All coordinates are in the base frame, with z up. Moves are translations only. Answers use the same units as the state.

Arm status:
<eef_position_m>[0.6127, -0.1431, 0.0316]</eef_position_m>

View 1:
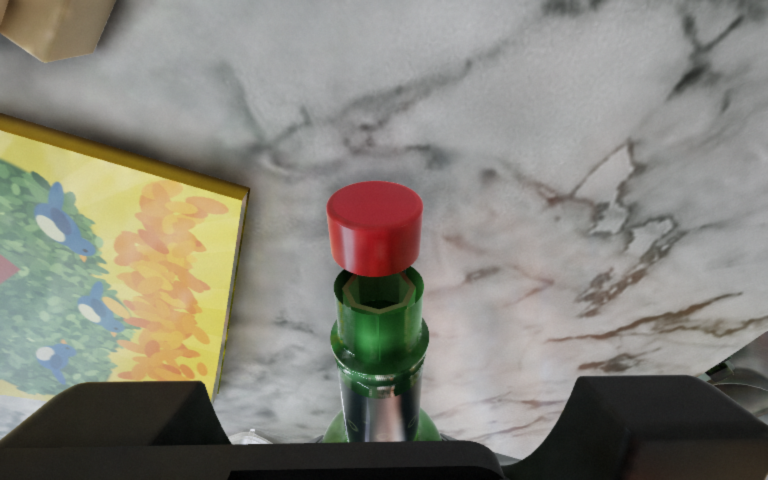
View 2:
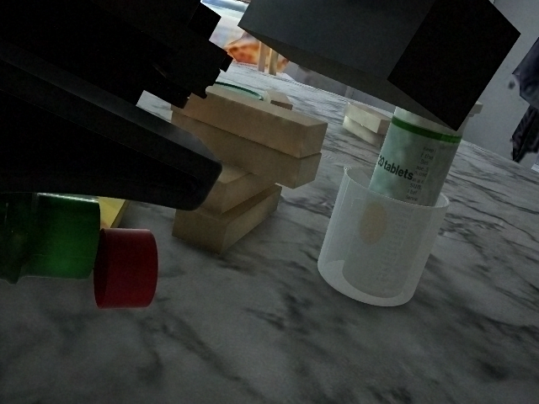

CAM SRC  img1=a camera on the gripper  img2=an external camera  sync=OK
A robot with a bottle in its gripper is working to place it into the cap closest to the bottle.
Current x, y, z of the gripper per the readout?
[0.6127, -0.1431, 0.0316]
